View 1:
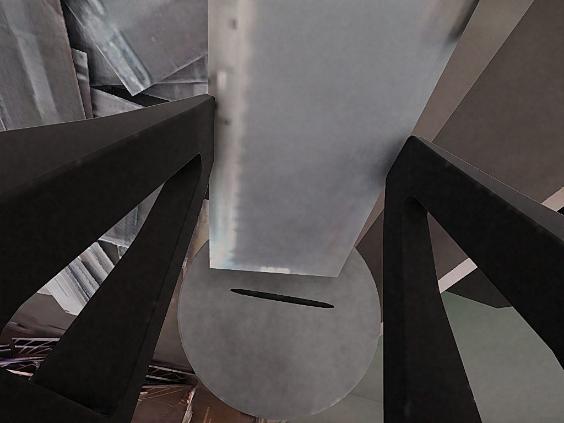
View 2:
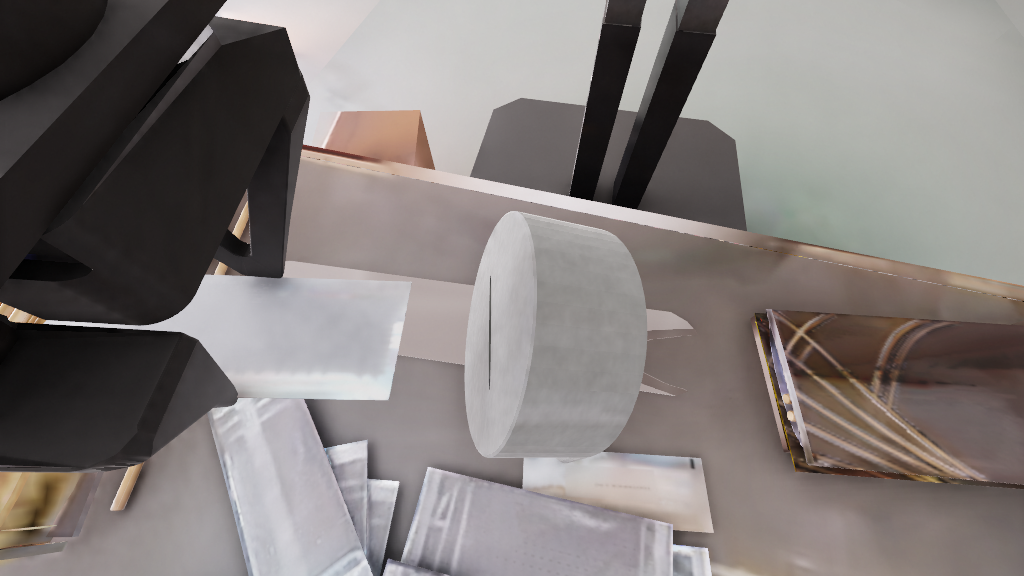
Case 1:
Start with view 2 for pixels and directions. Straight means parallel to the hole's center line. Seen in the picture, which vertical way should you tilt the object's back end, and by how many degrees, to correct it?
Up, 4.3°
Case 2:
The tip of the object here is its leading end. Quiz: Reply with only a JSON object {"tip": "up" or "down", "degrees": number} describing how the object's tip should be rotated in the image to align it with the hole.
{"tip": "down", "degrees": 4.3}
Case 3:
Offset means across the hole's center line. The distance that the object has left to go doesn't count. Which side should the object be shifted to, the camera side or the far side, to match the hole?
The far side, 2.0 mm.
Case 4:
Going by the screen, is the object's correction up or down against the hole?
The correction is up on the screen.
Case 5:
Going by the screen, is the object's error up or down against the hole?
The error is down on the screen.
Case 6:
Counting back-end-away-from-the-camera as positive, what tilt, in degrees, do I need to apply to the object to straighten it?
-14.9 degrees
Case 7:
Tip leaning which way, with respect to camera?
Toward the camera.
